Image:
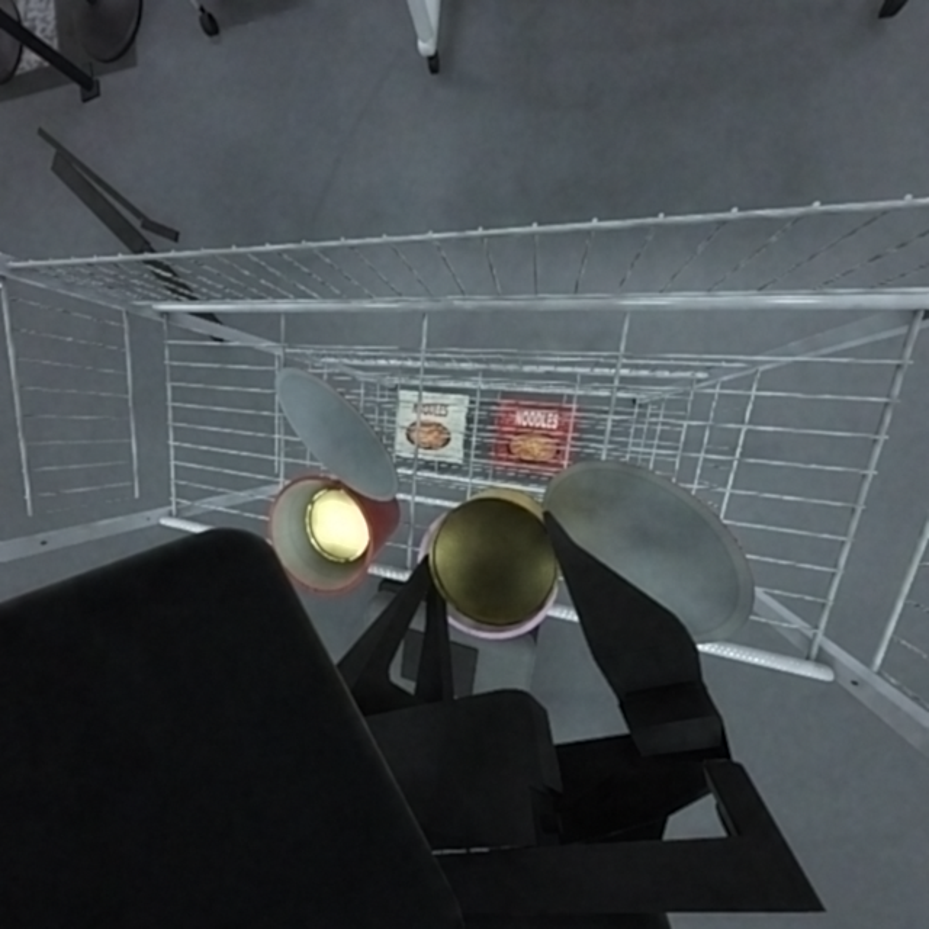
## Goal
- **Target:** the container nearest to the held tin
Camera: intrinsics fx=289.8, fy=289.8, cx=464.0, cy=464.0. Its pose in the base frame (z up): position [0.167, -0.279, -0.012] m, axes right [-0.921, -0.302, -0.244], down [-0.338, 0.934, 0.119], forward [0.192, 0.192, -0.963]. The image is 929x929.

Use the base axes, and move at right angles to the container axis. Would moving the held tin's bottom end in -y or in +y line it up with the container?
+y
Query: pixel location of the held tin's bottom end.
[501, 537]
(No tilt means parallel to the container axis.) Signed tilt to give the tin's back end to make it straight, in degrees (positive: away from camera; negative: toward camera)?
+4°
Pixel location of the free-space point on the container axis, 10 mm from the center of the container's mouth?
[481, 578]
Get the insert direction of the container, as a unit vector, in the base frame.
[0.00, 0.00, -1.00]
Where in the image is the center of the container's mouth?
[484, 571]
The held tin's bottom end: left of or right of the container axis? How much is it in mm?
Right, 3 mm
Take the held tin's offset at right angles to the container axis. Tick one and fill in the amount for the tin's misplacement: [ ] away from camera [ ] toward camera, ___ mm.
Toward camera, 31 mm
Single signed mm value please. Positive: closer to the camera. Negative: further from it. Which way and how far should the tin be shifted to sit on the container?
-31
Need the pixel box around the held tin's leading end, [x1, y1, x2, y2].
[452, 486, 555, 587]
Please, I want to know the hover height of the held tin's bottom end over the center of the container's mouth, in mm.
10 mm
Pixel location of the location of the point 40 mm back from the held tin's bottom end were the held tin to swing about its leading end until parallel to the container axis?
[491, 568]
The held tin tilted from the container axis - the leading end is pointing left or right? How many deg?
Right, 2°
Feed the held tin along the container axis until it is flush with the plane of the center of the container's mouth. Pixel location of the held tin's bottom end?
[503, 531]
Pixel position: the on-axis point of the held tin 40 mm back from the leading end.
[491, 562]
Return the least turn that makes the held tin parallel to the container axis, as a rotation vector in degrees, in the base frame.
[-4, -2, 0]
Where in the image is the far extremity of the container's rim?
[464, 625]
